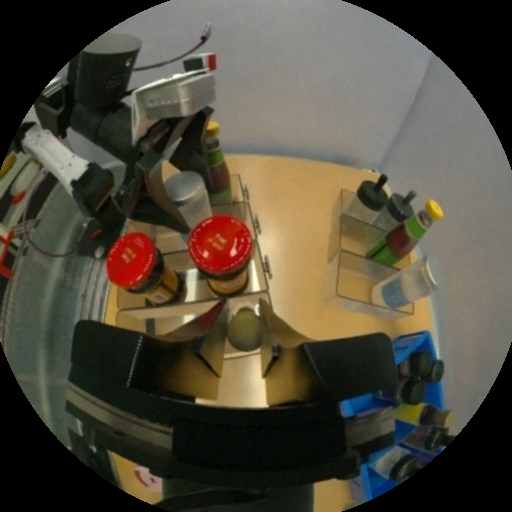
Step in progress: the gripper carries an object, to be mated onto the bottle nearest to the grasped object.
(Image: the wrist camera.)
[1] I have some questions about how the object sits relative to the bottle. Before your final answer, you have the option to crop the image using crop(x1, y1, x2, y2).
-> crop(200, 270, 300, 370)
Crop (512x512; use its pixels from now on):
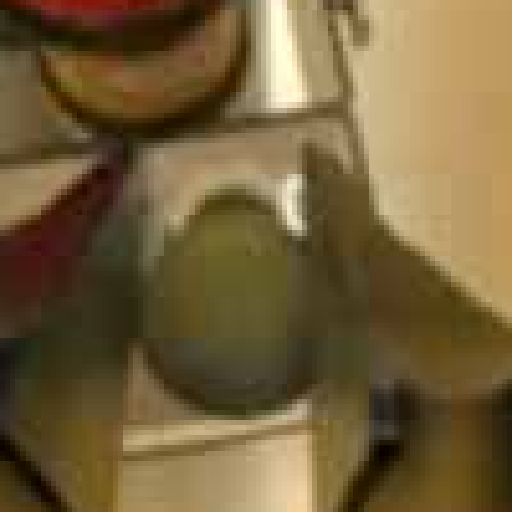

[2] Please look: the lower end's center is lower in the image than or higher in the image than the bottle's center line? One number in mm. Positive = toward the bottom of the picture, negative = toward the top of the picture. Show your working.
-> Lower end at x=240, y=300, bottle at x=235, y=222
Gap along the axis ≈ 7.1 mm
Pushed straight on, it lands at x=240, y=303
Its miss has a component of 80.7 px toward the bottom of the picture
Scale that way ≈ 6.19 px/mm
Offset = 80.7 / 6.19 = 13.0 mm
Final answer: +13.0

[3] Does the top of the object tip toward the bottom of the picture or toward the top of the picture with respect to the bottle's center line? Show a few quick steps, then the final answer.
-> Lower end at x=240, y=300
10 mm back along its center line: x=238, y=312
If it were straight, that would be at x=241, y=295
The difference has a component of 17.2 px toward the bottom of the picture
At about 7.02 px/mm, that's 17.2 / 7.02 = 2.5 mm
Its top leans asin(2.5 / 10) = 14° that way, so its lower end points toward the top of the picture
Final answer: Down
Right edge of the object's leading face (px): x=331, y=301
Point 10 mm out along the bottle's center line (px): x=235, y=212
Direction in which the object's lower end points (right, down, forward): [-0.02, 0.21, 0.98]
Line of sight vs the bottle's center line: 9 degrees
